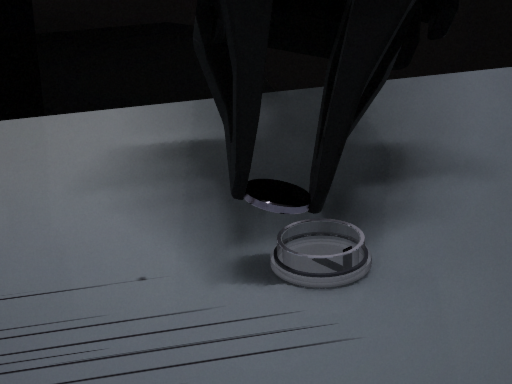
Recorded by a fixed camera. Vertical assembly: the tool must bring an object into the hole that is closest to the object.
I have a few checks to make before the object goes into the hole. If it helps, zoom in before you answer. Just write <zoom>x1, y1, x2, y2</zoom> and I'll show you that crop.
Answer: <zoom>150, 134, 400, 384</zoom>
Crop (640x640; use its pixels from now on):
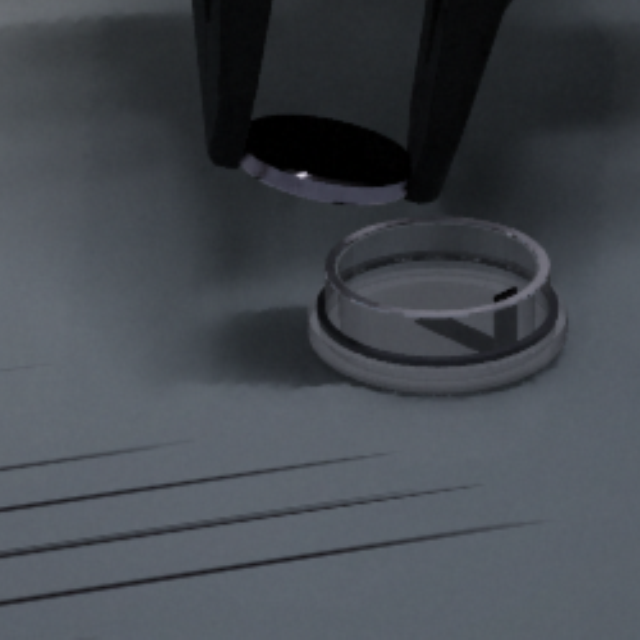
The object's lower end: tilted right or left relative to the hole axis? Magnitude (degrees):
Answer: 12° left
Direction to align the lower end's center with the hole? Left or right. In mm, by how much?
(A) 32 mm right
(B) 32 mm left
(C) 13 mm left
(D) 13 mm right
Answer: D
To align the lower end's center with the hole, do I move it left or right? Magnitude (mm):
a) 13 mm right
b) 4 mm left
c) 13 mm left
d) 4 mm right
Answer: a
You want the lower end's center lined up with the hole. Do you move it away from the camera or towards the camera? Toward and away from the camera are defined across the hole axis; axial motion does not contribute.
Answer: away
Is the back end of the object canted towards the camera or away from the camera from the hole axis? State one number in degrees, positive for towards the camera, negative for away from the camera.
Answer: -4
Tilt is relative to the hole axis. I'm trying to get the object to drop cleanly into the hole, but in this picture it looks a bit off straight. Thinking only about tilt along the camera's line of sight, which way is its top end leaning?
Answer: Away from the camera
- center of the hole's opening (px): (437, 264)
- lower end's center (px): (322, 174)
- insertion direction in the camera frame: [0.03, 0.91, 0.41]
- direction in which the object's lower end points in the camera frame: [-0.18, 0.92, 0.34]
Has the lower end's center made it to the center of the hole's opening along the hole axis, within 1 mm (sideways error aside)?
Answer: no
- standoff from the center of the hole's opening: 14 mm
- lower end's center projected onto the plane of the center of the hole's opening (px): (324, 284)
